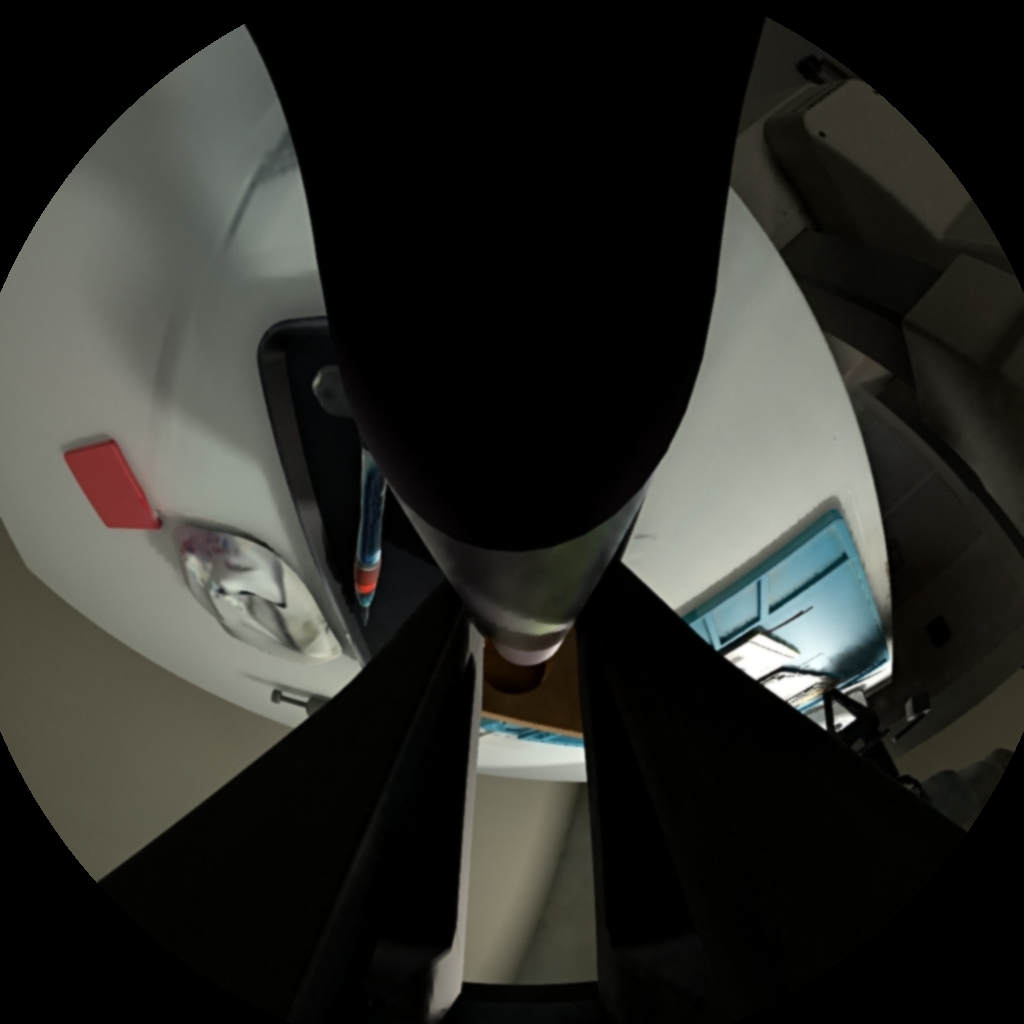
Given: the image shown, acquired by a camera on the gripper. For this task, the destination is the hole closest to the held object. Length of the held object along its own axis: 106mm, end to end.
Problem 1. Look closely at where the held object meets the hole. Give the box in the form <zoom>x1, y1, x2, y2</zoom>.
<zoom>400, 390, 770, 760</zoom>
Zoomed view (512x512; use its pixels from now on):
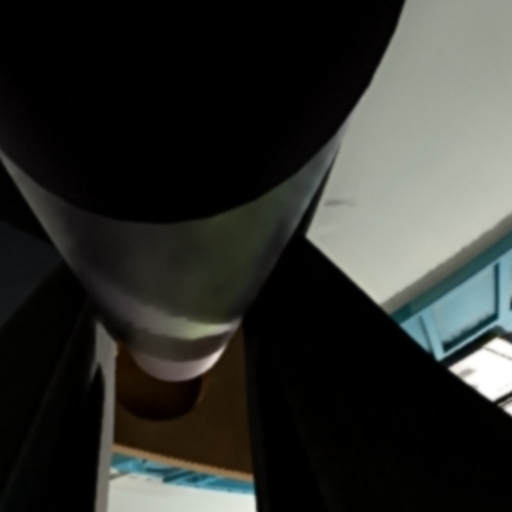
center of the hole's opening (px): (158, 368)
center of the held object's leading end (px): (175, 330)
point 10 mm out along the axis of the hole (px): (163, 356)
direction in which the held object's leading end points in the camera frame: [0.04, 0.46, 0.89]
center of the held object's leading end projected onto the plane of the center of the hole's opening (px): (165, 352)
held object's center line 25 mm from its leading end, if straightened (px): (199, 273)
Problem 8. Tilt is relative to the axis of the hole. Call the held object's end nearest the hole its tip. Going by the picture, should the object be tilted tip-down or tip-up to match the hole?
tip-down
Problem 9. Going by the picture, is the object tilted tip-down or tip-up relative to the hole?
tip-up
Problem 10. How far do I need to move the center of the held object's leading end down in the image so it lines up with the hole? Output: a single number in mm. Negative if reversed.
3
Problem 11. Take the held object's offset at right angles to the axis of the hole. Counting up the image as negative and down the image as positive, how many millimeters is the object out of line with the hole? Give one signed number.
-3 mm
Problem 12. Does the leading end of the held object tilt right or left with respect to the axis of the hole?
right
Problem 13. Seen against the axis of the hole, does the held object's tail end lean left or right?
left
